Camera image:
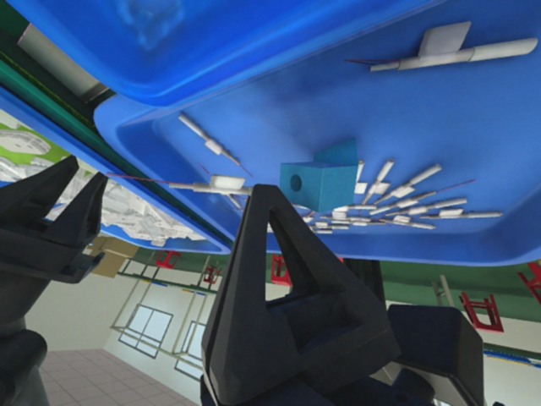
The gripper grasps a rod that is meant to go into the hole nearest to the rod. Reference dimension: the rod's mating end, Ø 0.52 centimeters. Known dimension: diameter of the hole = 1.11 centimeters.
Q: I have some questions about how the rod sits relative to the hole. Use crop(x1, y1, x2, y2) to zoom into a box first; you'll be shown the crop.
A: crop(240, 140, 340, 240)
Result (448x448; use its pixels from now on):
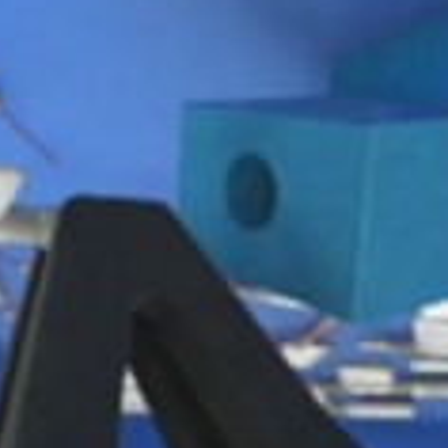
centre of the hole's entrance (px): [250, 191]
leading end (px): [178, 236]
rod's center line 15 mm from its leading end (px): [75, 228]
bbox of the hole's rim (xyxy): [224, 151, 277, 230]
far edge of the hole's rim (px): [224, 195]
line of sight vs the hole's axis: 48.7°
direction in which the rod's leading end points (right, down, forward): [0.89, 0.04, 0.45]
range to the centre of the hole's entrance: 11.1 cm
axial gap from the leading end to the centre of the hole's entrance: 11.8 mm
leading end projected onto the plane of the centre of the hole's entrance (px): [244, 226]

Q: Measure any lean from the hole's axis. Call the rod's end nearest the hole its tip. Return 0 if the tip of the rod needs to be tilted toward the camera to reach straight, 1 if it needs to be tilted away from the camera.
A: 1

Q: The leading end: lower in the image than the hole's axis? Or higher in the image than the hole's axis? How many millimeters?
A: lower, 4.8 mm

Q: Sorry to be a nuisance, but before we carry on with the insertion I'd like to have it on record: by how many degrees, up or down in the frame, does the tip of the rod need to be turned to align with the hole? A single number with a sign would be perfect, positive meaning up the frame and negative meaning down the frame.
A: +11.5°

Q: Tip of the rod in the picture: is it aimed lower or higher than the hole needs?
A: lower

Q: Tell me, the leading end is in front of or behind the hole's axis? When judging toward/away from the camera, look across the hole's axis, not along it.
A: behind

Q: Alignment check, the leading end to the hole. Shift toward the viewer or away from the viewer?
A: toward
